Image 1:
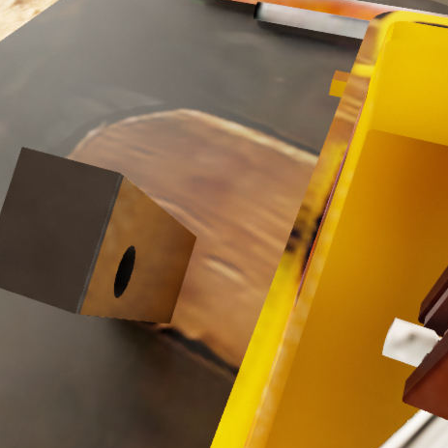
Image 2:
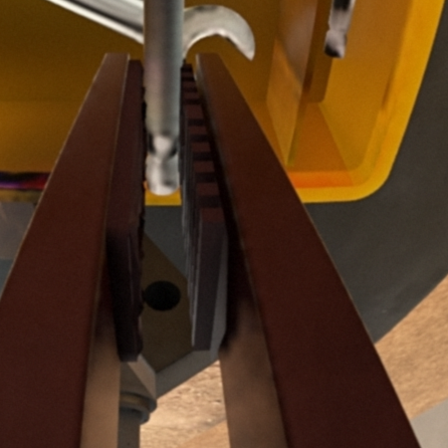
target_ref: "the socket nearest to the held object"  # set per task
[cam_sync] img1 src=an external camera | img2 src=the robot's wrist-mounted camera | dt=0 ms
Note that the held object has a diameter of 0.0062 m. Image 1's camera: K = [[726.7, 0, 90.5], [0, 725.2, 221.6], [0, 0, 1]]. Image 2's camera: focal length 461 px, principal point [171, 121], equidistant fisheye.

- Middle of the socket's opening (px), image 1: [124, 271]
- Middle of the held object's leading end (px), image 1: [387, 335]
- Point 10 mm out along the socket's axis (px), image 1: [176, 288]
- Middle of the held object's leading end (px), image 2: [162, 185]
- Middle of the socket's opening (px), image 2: [162, 295]
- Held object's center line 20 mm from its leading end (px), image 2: [163, 93]
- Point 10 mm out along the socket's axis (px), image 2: [162, 273]
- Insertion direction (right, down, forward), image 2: [-0.01, 0.82, 0.57]
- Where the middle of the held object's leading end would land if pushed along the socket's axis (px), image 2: [162, 310]
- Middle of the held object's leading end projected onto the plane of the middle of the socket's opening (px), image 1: [123, 255]
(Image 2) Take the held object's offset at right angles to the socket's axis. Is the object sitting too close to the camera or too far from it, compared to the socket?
Too close
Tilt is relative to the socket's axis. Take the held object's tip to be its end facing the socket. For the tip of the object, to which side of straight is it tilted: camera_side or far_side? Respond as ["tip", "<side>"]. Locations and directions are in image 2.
["tip", "camera_side"]
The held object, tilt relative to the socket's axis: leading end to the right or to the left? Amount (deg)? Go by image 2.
0 deg
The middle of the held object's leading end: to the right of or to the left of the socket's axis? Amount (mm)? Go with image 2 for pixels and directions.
0.1 mm right
